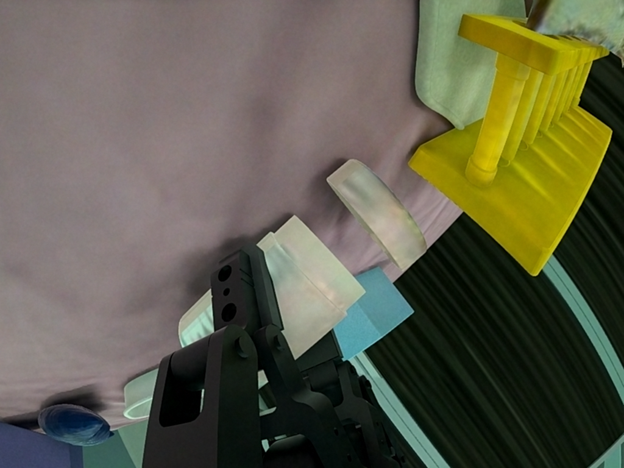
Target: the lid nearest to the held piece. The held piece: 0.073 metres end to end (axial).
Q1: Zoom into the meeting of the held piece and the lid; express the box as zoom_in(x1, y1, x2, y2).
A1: zoom_in(270, 140, 440, 310)
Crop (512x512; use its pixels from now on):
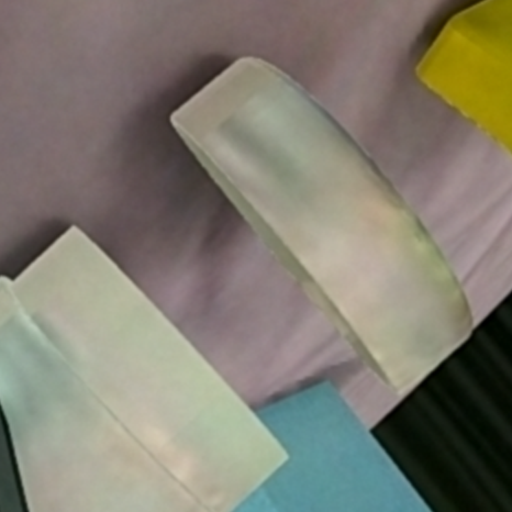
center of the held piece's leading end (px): (180, 341)
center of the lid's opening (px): (284, 256)
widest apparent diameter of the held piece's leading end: 316 px
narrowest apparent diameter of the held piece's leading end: 10 px
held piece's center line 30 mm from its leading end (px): (32, 478)
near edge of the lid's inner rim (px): (290, 251)
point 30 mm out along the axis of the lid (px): (119, 391)
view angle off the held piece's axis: 88°
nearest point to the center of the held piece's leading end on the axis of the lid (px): (177, 344)
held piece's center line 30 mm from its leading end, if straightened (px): (29, 463)
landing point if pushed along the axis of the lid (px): (282, 258)

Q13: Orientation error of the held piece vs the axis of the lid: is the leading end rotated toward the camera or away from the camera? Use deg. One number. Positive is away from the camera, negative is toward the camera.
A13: 8

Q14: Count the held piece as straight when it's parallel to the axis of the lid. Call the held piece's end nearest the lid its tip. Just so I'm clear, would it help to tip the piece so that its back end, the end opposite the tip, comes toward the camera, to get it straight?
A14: No

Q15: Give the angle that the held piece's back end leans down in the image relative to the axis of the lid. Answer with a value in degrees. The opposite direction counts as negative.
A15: 4

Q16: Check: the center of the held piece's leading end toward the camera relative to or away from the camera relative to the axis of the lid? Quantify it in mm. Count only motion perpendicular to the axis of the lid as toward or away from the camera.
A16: Unclear from this view: probably between 17.0 mm toward and 9.0 mm away. A closer look or another angle would help.
